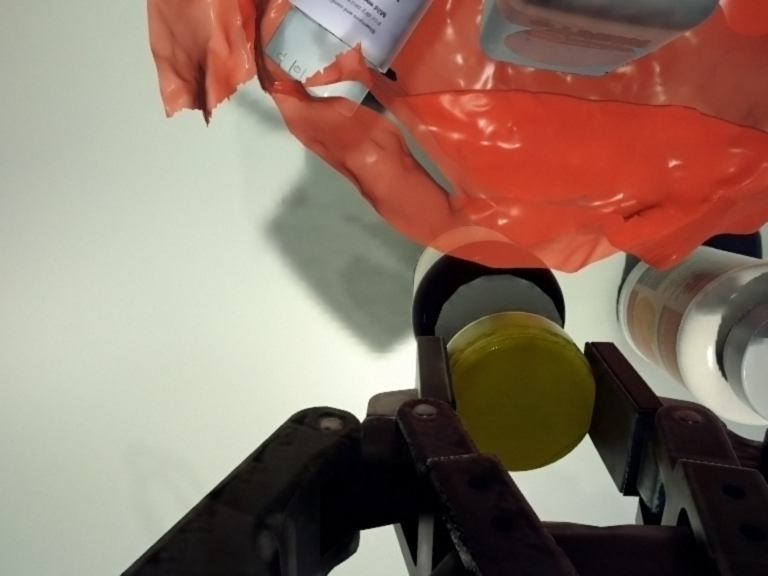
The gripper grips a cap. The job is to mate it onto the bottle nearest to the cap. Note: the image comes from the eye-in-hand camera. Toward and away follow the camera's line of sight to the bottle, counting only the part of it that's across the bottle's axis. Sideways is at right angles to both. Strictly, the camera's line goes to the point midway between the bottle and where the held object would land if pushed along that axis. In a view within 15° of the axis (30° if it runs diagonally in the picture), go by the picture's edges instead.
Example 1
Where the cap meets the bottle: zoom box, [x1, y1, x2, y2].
[290, 200, 640, 550]
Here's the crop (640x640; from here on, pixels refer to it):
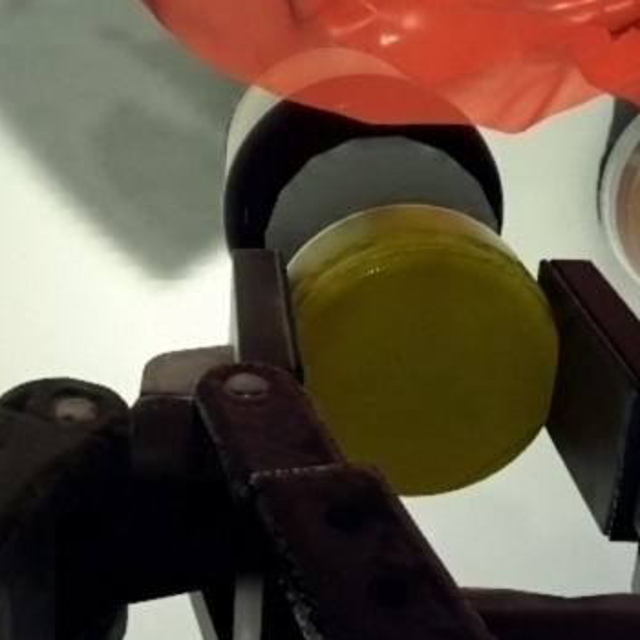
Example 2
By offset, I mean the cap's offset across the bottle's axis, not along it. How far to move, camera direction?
9 mm toward the camera.
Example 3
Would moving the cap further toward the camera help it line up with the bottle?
Yes
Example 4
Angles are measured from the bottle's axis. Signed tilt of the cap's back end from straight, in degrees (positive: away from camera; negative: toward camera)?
+11°
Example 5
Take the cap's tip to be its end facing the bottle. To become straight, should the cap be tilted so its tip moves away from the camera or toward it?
It should be tilted so its tip moves away from the camera.
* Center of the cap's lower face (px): (400, 327)
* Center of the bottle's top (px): (381, 251)
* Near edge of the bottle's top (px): (331, 147)
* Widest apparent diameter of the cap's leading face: 271 px
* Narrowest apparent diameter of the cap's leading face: 234 px
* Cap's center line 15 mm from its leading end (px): (419, 381)
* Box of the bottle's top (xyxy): [264, 136, 499, 363]
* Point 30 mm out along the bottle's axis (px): (410, 309)
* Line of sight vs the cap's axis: 30°
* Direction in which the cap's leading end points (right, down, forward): [0.02, -0.35, 0.94]
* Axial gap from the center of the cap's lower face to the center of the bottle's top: 8 mm
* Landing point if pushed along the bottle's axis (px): (393, 311)
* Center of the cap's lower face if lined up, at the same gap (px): (388, 265)
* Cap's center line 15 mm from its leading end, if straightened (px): (416, 361)
